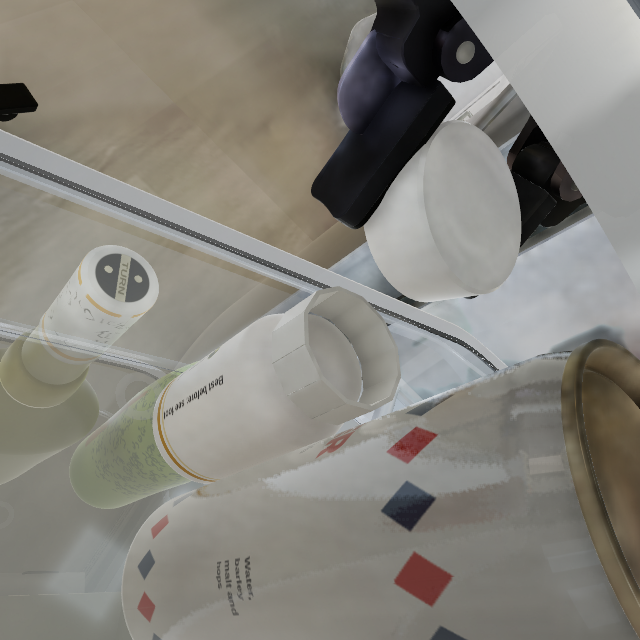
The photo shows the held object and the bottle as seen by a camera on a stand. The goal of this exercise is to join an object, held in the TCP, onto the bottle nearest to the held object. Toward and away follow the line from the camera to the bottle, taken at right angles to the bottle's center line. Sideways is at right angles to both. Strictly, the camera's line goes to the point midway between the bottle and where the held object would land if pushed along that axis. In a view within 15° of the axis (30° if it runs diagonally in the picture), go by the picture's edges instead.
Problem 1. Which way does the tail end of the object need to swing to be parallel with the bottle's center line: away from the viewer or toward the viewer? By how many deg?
Away, 11°
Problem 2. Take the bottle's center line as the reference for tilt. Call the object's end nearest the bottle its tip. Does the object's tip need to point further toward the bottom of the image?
Yes
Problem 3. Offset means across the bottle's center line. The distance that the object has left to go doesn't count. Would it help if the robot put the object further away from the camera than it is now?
No
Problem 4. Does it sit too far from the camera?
Yes.
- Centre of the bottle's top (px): (355, 345)
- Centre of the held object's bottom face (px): (418, 222)
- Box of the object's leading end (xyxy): [360, 142, 465, 301]
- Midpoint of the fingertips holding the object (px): (390, 256)
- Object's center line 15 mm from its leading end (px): (464, 209)
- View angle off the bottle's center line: 50°
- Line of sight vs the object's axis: 53°
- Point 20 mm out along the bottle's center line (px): (407, 318)
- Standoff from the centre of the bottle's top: 28.3 mm
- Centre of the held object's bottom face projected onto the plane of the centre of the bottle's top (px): (349, 269)
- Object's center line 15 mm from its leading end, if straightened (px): (462, 192)
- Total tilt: 19°
